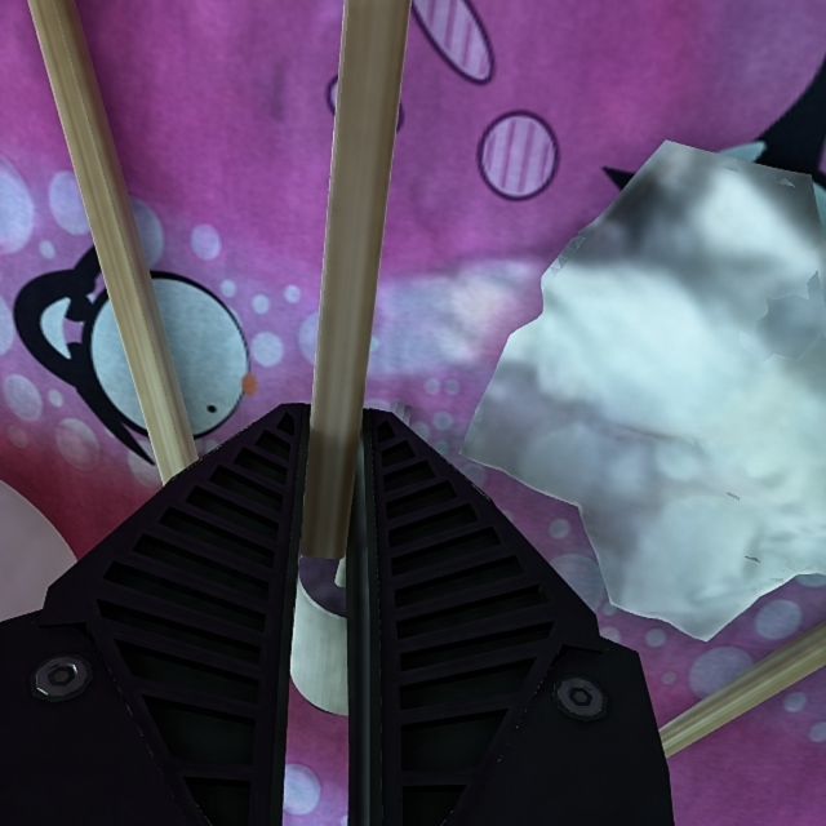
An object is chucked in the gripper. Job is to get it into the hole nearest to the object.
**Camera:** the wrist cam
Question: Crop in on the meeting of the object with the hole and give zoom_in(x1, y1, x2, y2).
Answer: zoom_in(150, 410, 410, 670)
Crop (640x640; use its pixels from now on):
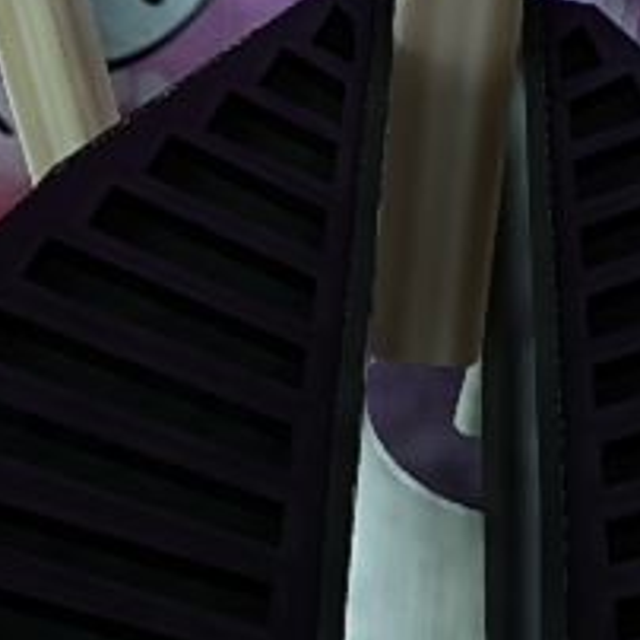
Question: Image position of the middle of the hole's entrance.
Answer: (526, 397)
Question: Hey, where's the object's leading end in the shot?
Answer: (425, 348)
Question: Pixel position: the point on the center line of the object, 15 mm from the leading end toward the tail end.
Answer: (444, 164)
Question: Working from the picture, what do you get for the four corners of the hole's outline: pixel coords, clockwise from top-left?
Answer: (473, 342), (597, 364), (580, 455), (450, 432)
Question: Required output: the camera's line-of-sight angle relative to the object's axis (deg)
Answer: 46
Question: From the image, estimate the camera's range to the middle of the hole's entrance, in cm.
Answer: 14.2 cm
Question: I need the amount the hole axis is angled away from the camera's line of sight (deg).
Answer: 45
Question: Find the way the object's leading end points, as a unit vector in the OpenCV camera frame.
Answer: [-0.13, 0.81, 0.57]
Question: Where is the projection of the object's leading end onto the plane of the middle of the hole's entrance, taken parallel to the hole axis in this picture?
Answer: (422, 375)
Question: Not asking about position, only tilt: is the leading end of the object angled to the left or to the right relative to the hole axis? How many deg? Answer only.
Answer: 0°
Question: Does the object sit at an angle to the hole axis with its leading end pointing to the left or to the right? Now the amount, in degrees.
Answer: 0°
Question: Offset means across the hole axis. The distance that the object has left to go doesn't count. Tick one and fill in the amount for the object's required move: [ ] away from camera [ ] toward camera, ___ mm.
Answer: Toward camera, 0.9 mm
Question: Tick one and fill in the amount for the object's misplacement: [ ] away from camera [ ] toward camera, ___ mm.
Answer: Away from camera, 0.9 mm
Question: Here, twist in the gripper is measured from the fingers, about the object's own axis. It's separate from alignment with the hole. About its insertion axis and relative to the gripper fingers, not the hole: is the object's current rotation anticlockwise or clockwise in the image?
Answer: clockwise
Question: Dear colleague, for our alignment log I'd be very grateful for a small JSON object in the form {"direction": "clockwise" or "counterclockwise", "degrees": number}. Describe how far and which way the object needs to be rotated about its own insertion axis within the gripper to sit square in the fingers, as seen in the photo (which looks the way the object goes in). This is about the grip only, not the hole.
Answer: {"direction": "counterclockwise", "degrees": 4}
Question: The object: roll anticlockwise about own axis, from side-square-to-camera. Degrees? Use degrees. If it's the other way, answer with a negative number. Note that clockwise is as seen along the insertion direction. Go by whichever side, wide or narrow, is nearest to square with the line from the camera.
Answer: -2
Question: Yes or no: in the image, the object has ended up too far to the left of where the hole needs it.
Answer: Yes
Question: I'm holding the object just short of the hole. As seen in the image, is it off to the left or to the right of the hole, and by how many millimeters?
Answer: To the left, 6.7 mm
